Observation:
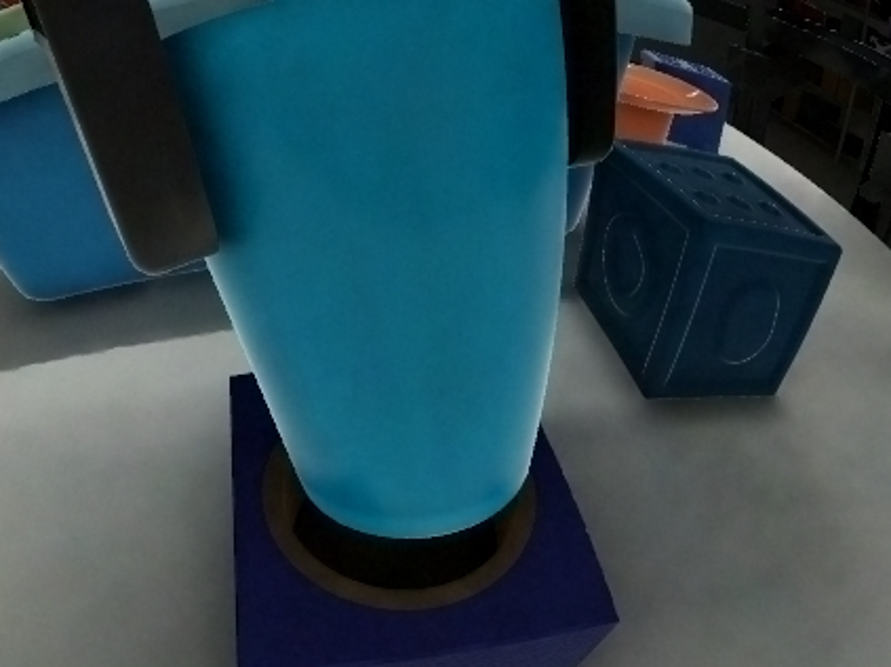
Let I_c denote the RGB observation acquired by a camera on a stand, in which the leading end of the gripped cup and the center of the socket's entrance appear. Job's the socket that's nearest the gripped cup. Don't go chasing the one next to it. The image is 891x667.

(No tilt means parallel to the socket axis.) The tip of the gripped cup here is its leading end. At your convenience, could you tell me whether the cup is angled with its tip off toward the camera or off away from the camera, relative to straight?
Toward
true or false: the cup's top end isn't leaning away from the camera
false
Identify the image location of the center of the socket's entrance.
[400, 481]
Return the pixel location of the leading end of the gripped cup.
[413, 456]
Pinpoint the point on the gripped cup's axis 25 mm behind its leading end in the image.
[392, 277]
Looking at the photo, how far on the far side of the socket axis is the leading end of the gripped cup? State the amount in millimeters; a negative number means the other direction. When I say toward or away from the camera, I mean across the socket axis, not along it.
-1.7
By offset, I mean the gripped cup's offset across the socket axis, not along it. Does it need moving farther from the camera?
Yes.
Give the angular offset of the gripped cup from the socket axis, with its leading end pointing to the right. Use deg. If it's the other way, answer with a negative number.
8.2
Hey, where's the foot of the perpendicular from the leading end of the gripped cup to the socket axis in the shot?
[403, 445]
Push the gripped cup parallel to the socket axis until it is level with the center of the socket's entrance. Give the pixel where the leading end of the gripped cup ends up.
[410, 491]
